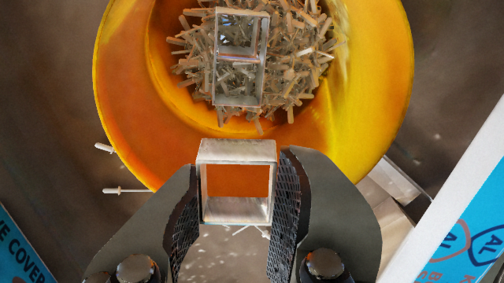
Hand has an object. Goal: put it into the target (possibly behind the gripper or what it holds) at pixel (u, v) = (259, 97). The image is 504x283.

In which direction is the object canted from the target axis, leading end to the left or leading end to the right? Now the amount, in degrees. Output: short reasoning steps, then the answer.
Leading end at (238, 170)
10 mm back along its center line: (236, 187)
If it were straight, that would be at (239, 186)
The difference has a component of 3.3 px to the left
At about 3.01 px/mm, that's 3.3 / 3.01 = 1.1 mm
Its rear end leans asin(1.1 / 10) = 6° that way, so its leading end points to the right
=> right, 6°
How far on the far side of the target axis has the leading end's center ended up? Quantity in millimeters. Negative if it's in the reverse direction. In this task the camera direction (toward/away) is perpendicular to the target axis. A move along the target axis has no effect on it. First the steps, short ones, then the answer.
Leading end at (238, 170), target at (259, 97)
Gap along the axis ≈ 16.6 mm
Pushed straight in, it lands at (235, 149)
Its miss has a component of 46.1 px further from the camera
Scale that way ≈ 2.37 px/mm
Offset = 46.1 / 2.37 = 19.5 mm
=> +19.5
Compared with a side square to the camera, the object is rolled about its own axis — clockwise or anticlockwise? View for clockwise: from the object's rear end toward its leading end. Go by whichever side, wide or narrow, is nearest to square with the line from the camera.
anticlockwise
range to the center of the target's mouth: 13.9 cm
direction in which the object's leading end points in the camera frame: [0.01, -0.49, 0.87]
